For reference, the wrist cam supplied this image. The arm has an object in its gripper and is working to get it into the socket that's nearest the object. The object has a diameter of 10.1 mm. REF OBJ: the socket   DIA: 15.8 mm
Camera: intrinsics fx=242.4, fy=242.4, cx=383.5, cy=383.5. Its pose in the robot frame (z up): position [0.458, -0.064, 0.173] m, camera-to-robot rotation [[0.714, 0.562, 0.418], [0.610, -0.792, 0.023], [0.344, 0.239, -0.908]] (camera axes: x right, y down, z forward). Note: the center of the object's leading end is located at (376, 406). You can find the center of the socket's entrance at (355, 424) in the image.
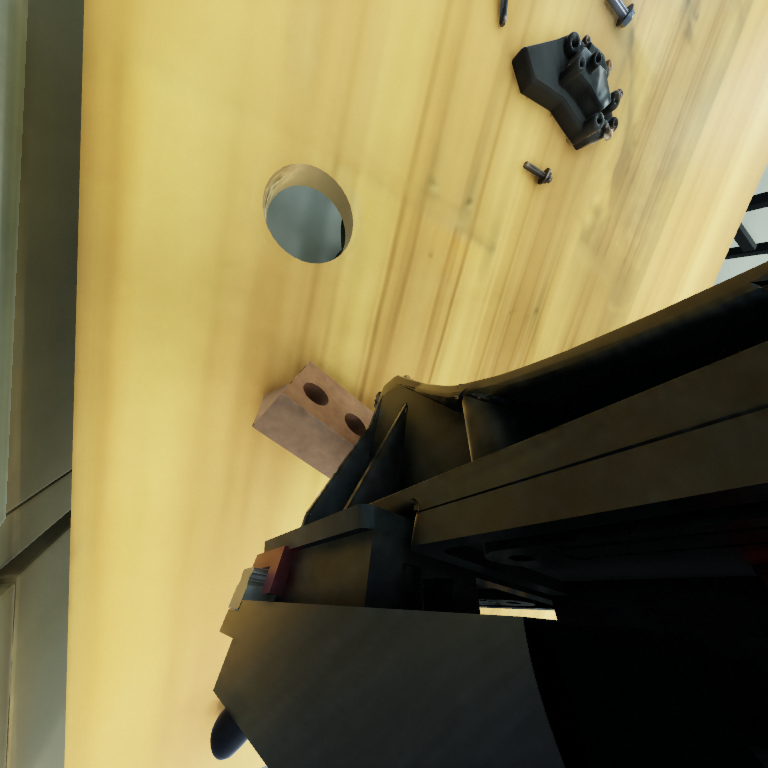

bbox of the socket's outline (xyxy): [344, 413, 366, 436]
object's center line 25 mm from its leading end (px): (405, 379)
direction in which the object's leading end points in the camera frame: [-0.61, 0.60, 0.52]

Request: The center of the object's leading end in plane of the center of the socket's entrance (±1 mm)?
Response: no
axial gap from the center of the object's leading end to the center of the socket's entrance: 14.2 mm
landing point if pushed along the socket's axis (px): (359, 422)

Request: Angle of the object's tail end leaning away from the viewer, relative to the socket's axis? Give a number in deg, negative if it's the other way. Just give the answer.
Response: -14

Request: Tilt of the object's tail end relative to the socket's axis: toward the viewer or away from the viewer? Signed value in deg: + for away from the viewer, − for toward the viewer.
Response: -14

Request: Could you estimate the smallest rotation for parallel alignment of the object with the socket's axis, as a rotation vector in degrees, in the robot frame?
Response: [-12, 2, -7]

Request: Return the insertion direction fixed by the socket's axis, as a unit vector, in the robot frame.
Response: [0.00, -0.94, -0.35]

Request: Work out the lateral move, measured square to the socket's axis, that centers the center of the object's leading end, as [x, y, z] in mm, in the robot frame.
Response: [-2.9, -1.5, 3.9]

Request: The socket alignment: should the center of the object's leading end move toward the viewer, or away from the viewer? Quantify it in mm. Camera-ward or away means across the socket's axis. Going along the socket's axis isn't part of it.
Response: toward, 5.1 mm

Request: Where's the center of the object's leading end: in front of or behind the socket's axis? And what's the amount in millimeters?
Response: behind, 5.1 mm

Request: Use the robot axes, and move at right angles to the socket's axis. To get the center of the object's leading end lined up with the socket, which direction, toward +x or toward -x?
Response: -x
